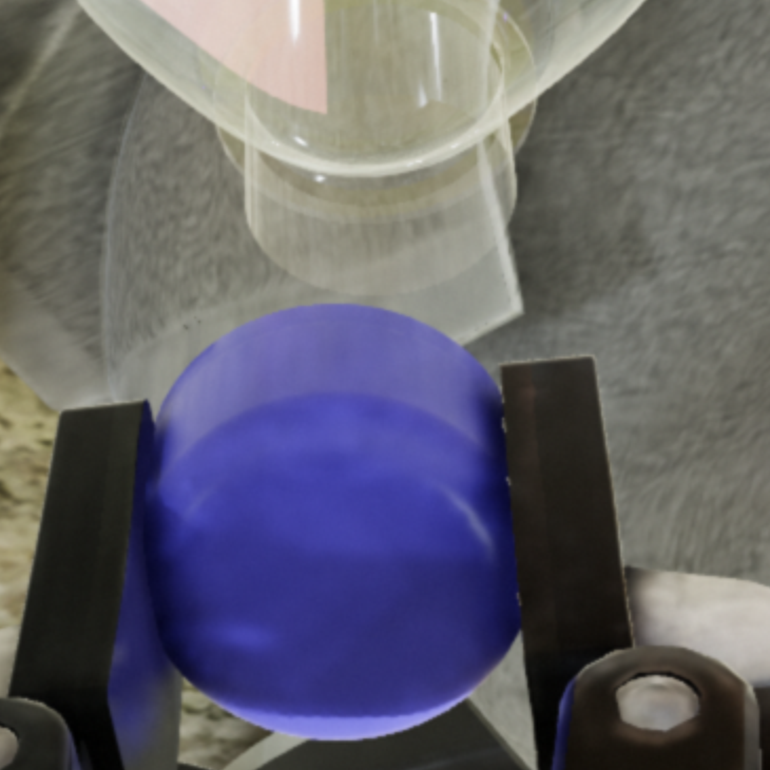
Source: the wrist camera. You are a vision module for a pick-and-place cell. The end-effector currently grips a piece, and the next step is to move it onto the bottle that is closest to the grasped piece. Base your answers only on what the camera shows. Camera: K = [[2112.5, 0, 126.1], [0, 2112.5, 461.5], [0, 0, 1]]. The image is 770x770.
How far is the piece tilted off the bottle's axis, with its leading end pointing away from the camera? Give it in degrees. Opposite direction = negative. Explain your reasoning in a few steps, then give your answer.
If it were straight, the piece would be seen about 50° from end-on
It's seen about 28° from end-on
Its tail end leans 50 - 28 = 22° towards the camera, so its leading end points away from the camera
=> 22
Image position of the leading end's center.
[333, 472]
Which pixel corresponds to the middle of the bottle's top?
[379, 200]
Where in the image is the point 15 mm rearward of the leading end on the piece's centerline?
[334, 563]
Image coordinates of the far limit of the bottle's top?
[382, 297]
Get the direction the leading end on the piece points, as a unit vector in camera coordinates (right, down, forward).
[0.08, -0.47, 0.88]
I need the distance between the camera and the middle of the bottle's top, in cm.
20.2 cm
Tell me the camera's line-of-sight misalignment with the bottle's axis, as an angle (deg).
42
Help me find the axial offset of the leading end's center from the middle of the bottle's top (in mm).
33.7
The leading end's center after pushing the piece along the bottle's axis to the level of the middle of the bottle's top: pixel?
[326, 200]
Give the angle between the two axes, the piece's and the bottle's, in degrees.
21
